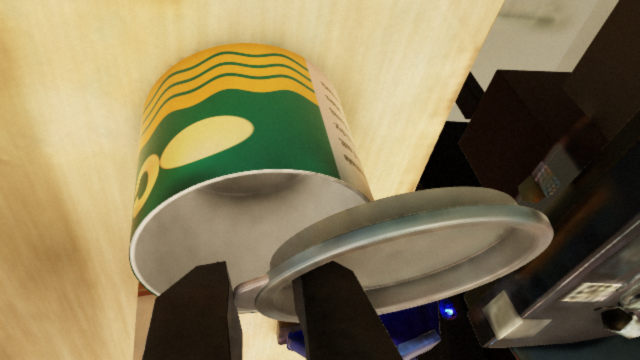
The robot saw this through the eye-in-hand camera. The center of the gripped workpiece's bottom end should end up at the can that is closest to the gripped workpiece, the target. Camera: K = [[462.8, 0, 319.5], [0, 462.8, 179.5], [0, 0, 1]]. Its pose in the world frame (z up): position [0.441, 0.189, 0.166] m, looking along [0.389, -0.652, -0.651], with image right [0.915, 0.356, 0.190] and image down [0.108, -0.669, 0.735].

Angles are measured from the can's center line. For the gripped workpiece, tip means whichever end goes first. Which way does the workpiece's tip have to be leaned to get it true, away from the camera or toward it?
Away
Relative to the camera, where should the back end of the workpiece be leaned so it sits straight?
Toward the camera
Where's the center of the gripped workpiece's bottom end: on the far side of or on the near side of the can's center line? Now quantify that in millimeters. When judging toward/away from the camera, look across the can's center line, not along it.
Near side, 7.0 mm
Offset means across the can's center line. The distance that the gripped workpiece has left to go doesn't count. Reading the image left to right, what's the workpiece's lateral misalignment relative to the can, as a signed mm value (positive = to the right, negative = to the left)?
+31.9 mm
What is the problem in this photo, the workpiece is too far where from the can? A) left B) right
B
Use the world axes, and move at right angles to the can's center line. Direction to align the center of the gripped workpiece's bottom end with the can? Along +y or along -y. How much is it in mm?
-y, 21.5 mm
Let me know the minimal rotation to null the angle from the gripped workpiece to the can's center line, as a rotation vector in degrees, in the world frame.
[-12, -5, 0]
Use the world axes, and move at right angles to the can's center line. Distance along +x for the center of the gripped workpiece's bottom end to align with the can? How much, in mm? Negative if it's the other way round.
-24.6
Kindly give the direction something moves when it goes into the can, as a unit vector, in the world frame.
[0.00, 0.00, -1.00]
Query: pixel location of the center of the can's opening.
(261,254)
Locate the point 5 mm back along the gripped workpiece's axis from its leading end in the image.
(397,265)
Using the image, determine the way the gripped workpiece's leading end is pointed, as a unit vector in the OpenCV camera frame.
[-0.19, -0.87, 0.46]
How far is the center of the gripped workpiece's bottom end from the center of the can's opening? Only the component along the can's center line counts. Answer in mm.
10.7 mm
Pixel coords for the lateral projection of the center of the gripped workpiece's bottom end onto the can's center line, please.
(266,290)
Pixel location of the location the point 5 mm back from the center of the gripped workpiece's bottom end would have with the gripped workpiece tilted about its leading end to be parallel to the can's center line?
(398,263)
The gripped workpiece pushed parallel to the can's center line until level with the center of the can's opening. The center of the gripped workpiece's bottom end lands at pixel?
(379,210)
